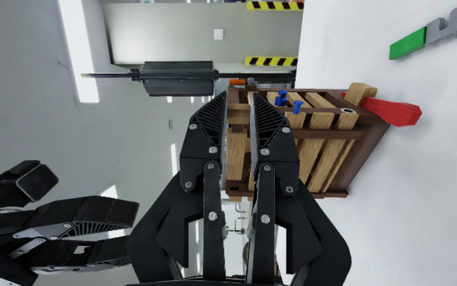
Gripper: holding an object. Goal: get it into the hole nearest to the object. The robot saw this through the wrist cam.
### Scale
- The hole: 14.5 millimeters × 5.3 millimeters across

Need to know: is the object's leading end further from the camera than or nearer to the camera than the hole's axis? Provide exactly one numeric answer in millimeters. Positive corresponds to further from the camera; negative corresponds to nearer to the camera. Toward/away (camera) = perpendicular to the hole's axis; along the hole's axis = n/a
2.6

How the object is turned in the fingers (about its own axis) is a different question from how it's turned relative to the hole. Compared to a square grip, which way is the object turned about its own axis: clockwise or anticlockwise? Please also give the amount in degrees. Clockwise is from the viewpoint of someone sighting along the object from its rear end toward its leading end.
Hard to tell from this view: somewhere between 18° clockwise and 22° anticlockwise. A closer look or another angle would help.

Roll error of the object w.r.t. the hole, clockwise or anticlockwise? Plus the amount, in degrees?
Unclear from this view: probably between 30° clockwise and 9° anticlockwise. I'd look again from closer, or from another side.

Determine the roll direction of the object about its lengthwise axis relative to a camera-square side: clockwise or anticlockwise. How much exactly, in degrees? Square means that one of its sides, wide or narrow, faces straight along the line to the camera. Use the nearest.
Unclear from this view: somewhere between 18° clockwise and 22° anticlockwise. A closer look or another angle would help.

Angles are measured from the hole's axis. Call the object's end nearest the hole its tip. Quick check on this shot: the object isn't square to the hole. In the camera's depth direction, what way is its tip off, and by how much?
Away from the camera, 14°

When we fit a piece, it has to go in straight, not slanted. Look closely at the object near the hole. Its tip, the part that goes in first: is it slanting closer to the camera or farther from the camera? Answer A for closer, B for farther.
B

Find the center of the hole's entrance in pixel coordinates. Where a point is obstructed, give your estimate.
(234, 188)

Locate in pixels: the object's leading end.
(233, 180)

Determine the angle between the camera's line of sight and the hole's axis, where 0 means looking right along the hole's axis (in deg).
39

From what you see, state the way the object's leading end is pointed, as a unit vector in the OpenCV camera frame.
[0.00, 0.66, 0.76]

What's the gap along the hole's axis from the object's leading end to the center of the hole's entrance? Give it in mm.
Hard to tell from this far: about 8 to 36 mm. A closer look would help.

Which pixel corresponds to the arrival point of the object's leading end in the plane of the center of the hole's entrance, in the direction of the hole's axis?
(233, 187)
